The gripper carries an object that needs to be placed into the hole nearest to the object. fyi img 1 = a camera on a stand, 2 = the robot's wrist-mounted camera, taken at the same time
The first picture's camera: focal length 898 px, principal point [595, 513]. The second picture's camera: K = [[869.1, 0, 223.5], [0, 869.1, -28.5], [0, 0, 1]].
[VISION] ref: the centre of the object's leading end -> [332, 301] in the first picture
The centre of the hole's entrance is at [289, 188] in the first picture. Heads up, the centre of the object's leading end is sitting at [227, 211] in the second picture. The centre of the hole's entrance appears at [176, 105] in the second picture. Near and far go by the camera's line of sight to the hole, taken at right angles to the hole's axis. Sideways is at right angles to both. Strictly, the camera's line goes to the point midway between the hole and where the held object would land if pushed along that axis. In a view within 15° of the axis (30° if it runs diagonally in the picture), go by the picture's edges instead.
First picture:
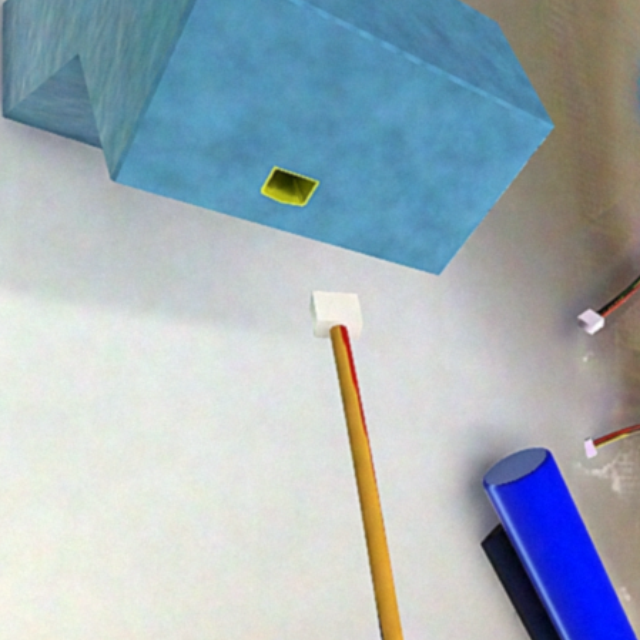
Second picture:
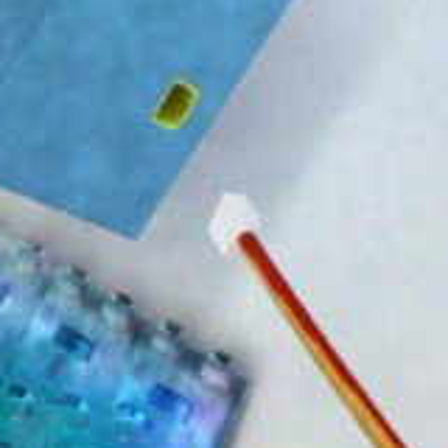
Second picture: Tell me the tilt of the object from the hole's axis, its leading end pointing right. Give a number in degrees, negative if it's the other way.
9

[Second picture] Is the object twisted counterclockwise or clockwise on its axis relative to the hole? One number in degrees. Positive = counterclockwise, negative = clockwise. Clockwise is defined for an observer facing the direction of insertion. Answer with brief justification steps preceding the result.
Across its leading end, its midline runs from [214, 210] to [239, 212]
Matched to the hole, that would run from [217, 206] to [237, 216]
So it's rolled about 20° counterclockwise
Final answer: 20
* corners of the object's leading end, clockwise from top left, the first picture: [311, 289], [356, 292], [353, 313], [308, 311]
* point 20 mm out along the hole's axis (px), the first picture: [325, 288]
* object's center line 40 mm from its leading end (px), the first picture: [390, 555]
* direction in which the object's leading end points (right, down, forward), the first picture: [-0.31, -0.79, 0.53]
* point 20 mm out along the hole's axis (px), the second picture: [240, 167]
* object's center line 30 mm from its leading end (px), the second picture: [339, 412]
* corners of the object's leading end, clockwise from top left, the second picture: [222, 191], [247, 193], [232, 231], [207, 229]
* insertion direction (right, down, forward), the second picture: [-0.47, -0.28, 0.83]
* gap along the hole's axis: 28.1 mm
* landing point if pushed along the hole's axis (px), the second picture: [138, 114]
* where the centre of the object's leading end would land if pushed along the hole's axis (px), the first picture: [278, 153]
